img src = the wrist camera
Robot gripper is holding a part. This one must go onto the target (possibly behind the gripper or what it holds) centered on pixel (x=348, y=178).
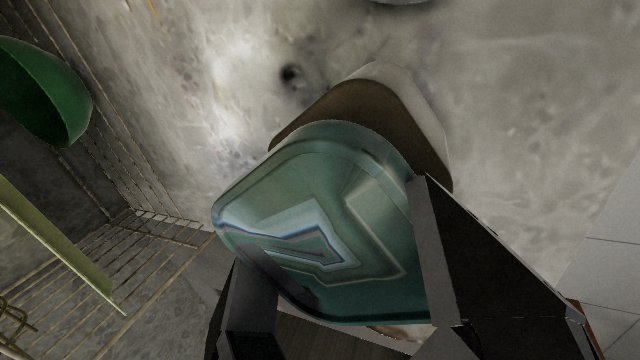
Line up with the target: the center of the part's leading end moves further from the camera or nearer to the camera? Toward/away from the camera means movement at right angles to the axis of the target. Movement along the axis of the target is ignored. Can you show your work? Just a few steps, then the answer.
Leading end at (331, 236), target at (348, 178)
Gap along the axis ≈ 39.3 mm
Pushed straight on, it lands at (353, 187)
Its miss has a component of 5.7 px further from the camera
Scale that way ≈ 1.33 px/mm
Offset = 5.7 / 1.33 = 4.3 mm
=> Nearer
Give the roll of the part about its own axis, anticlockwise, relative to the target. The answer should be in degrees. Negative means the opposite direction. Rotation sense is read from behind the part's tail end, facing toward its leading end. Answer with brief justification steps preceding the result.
Across its leading end, its midline runs from (259, 159) to (390, 299)
Matched to the target, that would run from (260, 158) to (388, 300)
So it's rolled about 1° anticlockwise
=> 1
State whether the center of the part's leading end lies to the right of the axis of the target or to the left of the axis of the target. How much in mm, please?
5.1 mm right
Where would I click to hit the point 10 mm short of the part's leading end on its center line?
(323, 253)
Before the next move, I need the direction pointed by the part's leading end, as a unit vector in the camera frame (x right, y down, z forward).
[0.36, -0.56, 0.75]
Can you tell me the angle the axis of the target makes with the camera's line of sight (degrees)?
38
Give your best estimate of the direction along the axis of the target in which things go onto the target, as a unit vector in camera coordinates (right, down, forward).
[0.37, -0.56, 0.74]
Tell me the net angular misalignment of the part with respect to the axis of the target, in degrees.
0
